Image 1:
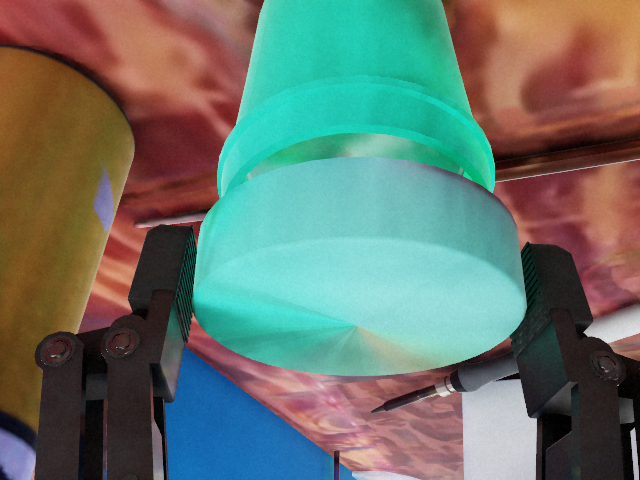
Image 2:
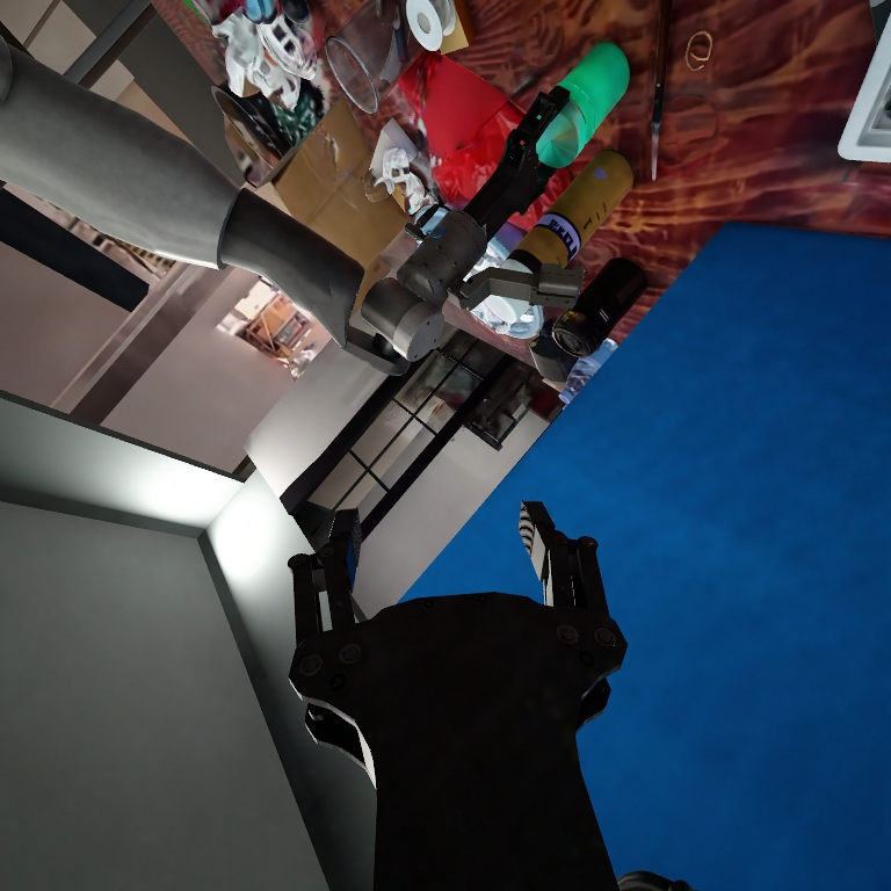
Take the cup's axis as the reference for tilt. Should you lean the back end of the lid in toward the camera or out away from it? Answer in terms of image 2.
away

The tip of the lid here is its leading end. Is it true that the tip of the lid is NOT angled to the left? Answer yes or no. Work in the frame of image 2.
no
